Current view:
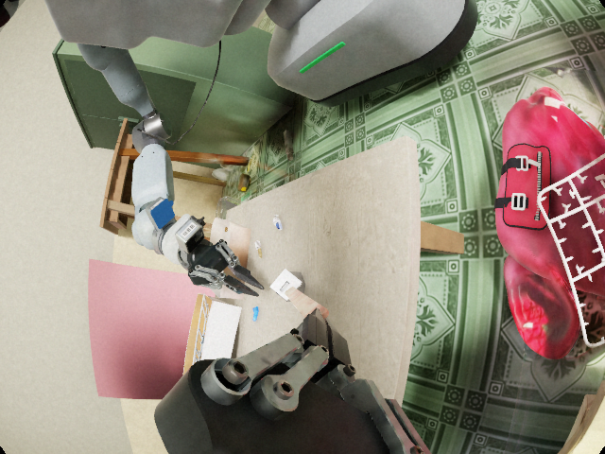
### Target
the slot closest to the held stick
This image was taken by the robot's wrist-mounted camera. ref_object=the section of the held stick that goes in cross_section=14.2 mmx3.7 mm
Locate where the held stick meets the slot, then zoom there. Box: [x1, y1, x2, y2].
[240, 240, 340, 340]
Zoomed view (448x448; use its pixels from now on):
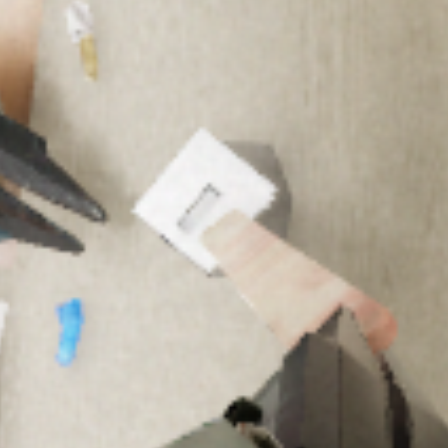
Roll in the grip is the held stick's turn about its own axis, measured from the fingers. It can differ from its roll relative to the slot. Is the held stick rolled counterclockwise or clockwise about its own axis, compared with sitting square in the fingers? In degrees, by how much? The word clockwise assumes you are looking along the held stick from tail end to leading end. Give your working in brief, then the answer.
Across its leading end, its midline runs from (206, 236) to (231, 216)
Square in the fingers, that would run from (209, 238) to (228, 213)
So it's rolled about 14° clockwise
=> clockwise, 14 degrees
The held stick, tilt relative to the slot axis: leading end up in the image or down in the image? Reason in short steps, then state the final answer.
Leading end at (218, 226)
50 mm back along its center line: (239, 246)
If it were straight, that would be at (220, 204)
The difference has a component of 40.8 px down in the image
At about 4.04 px/mm, that's 40.8 / 4.04 = 10.1 mm
Its tail end leans asin(10.1 / 50) = 12° that way, so its leading end points up in the image
=> up
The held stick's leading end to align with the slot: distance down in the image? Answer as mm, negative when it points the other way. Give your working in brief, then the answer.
Leading end at (218, 226), slot at (199, 209)
Gap along the axis ≈ 2.3 mm
Pushed straight in, it lands at (218, 227)
Its miss has a component of 17.1 px down in the image
Scale that way ≈ 3.41 px/mm
Offset = 17.1 / 3.41 = 5.0 mm
=> -5.0
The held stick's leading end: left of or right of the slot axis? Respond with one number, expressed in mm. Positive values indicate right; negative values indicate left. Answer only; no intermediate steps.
5.8
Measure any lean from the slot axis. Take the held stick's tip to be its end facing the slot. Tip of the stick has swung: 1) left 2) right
1
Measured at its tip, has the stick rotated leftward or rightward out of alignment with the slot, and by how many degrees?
Leftward, 6°
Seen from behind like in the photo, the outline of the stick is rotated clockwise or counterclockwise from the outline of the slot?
clockwise
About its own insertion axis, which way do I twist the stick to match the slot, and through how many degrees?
Counterclockwise, through 13 degrees.
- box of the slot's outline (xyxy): [174, 182, 224, 237]
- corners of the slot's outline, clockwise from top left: (209, 182), (224, 194), (189, 237), (174, 224)
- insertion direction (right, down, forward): [-0.06, 0.35, 0.94]
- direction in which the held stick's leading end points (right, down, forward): [-0.15, 0.15, 0.98]
